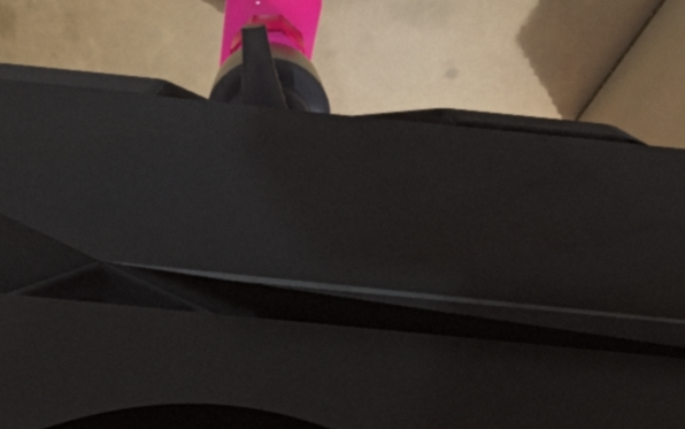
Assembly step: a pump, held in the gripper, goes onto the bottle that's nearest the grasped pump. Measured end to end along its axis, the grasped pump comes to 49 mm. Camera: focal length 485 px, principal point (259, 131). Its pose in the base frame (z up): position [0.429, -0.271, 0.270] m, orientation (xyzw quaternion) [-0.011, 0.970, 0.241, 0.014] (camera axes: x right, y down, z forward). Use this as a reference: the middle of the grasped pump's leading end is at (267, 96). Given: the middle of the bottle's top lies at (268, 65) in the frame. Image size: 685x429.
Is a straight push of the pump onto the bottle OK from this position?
Not yet. Tilt the pump's rear end 6° further from the camera, pivoting on its leading end. Then slide it straight on.
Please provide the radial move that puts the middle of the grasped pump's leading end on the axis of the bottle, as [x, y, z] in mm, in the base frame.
[0.3, -0.1, 0.0]
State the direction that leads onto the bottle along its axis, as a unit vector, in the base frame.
[0.00, 0.00, -1.00]
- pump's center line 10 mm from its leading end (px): (267, 106)
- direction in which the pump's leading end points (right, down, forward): [0.00, -0.38, 0.93]
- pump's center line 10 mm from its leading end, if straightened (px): (266, 109)
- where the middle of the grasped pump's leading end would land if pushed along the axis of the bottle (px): (268, 65)
